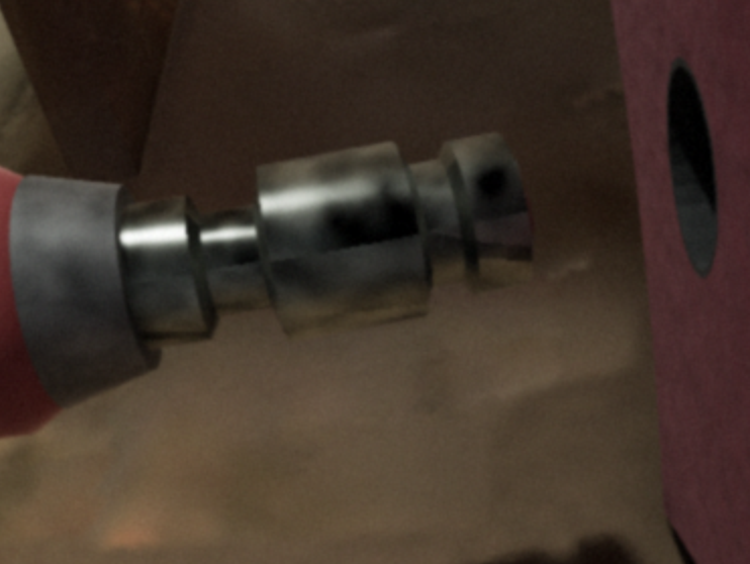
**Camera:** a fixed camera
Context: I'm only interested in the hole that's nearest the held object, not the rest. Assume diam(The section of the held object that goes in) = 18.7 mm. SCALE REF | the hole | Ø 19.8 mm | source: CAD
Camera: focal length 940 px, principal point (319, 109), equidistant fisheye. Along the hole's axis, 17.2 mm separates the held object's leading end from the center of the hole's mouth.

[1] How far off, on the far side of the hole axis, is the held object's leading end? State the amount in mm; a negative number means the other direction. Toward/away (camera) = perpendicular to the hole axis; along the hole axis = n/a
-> -0.1
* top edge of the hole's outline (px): (676, 66)
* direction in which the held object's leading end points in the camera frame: [0.98, -0.18, 0.03]

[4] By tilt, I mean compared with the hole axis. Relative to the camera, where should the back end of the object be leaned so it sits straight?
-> Away from the camera
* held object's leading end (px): (519, 206)
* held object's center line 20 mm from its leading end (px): (314, 246)

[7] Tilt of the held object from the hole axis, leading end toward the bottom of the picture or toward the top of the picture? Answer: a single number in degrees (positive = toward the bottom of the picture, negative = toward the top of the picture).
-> -5
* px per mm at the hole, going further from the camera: 2.1
